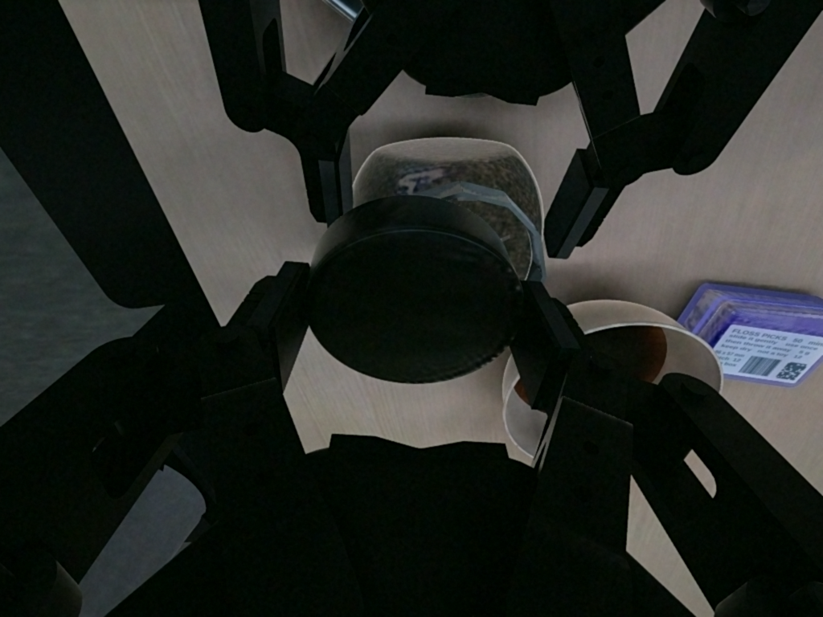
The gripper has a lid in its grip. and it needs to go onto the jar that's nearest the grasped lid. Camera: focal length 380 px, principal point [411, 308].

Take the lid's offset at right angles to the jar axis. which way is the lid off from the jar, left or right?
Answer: left

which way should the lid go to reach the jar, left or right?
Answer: right

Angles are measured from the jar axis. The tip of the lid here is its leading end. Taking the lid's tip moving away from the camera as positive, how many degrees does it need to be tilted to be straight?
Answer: 10°

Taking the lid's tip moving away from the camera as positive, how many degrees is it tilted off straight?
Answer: -10°

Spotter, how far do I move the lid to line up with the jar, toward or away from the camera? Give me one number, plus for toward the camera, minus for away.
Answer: -2.5 mm

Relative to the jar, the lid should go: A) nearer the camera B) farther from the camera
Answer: B
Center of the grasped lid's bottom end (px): [410, 286]
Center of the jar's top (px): [459, 278]
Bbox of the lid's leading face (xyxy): [311, 194, 510, 350]
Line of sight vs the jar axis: 29°
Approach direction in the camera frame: [0.02, -0.55, 0.83]
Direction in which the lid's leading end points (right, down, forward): [0.02, -0.68, 0.73]
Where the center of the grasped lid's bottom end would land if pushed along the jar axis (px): [411, 275]
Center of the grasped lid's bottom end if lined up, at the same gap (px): [461, 289]
